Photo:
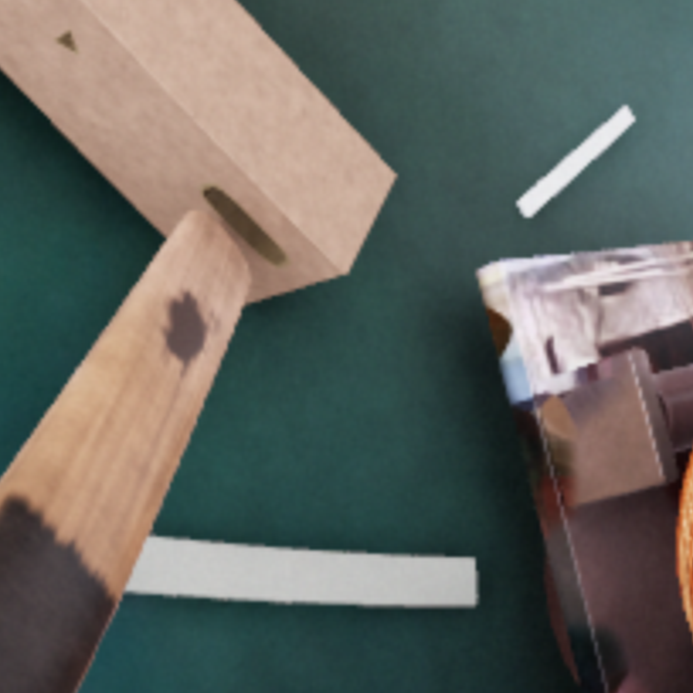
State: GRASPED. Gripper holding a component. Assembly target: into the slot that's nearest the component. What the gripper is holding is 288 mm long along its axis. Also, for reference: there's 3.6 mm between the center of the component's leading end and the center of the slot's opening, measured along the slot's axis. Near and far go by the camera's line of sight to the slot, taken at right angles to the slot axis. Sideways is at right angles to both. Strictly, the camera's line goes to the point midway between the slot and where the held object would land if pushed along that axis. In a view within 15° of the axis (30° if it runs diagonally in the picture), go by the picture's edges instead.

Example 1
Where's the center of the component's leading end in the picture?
[225, 236]
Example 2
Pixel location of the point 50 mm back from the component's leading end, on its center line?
[159, 359]
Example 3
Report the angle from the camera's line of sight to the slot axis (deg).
55°
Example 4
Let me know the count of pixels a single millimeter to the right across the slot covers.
4.5
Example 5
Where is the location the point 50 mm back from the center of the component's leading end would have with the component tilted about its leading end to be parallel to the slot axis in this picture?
[120, 406]
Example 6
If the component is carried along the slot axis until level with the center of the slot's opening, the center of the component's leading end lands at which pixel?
[232, 225]
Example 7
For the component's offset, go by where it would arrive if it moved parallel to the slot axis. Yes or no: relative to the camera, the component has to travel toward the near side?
Yes
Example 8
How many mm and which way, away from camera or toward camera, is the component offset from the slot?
2.1 mm away from the camera.
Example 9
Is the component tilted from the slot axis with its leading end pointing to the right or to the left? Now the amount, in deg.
Left, 2°
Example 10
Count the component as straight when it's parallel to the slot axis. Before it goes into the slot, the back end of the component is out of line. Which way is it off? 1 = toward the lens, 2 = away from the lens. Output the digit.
1
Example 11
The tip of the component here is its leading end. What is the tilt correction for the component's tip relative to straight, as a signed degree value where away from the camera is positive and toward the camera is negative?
-23°
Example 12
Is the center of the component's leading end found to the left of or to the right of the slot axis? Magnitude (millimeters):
Left, 2.6 mm
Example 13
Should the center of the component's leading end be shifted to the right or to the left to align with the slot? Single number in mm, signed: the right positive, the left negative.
+2.6
